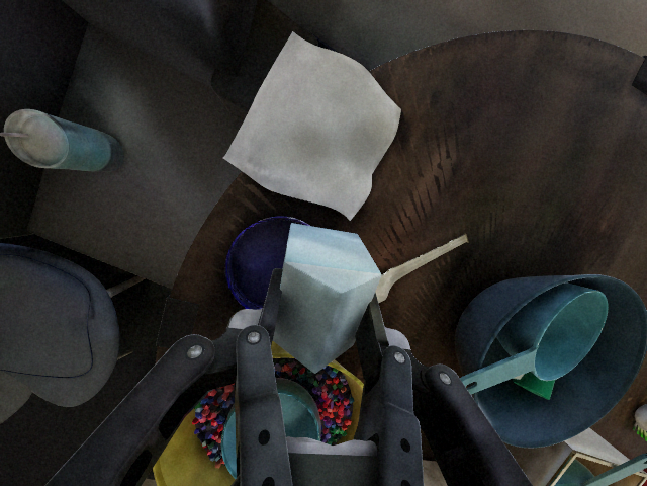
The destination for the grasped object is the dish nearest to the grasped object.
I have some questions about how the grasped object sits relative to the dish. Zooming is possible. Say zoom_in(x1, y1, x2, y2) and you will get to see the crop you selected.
zoom_in(140, 20, 460, 340)
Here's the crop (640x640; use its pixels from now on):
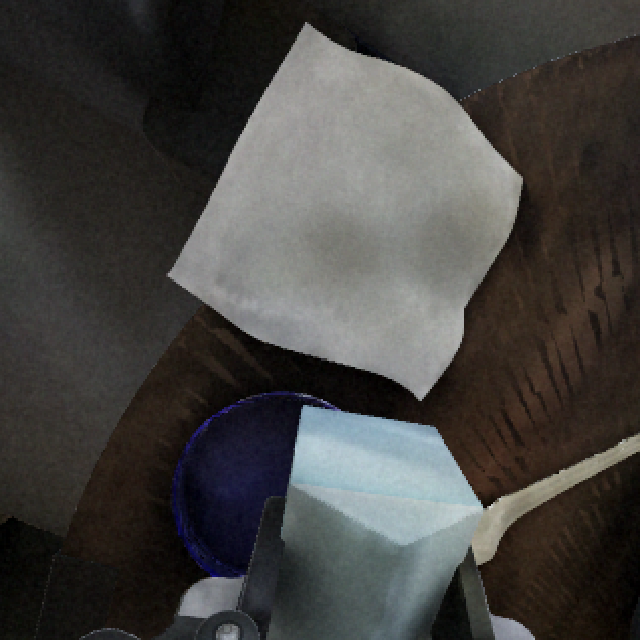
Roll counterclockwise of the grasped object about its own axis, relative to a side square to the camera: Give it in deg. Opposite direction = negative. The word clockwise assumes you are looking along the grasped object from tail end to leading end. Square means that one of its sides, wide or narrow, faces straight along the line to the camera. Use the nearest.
-20
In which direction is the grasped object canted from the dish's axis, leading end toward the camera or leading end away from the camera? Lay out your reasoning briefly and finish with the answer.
If it were straight, the grasped object would be seen about 17° from end-on
It's seen about 30° from end-on
Its tail end leans 30 - 17 = 13° away from the camera, so its leading end points toward the camera
So: toward
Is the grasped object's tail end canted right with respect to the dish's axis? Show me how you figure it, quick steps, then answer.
Leading end at [355, 478]
50 mm back along its center line: [370, 570]
If it were straight, that would be at [376, 531]
The difference has a component of 7.3 px left
At about 3.75 px/mm, that's 7.3 / 3.75 = 1.9 mm
Its tail end leans asin(1.9 / 50) = 2° that way, so its leading end points right
So: no
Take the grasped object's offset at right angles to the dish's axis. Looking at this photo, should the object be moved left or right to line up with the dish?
It should be moved left.
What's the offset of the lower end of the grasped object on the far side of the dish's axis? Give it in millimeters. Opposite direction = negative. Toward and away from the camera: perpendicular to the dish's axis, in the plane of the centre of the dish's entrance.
-16.1
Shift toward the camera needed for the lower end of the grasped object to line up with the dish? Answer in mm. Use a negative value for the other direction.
-16.1
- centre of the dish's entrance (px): [281, 499]
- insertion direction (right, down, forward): [-0.13, -0.21, 0.97]
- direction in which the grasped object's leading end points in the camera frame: [-0.10, -0.43, 0.90]
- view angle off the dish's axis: 19°
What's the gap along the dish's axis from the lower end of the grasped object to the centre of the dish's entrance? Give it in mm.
Unclear at this size: about 22 to 43 mm. A closer look would settle it.
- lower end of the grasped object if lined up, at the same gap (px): [276, 526]
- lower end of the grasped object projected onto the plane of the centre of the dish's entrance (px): [348, 458]
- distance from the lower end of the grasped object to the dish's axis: 34.1 mm
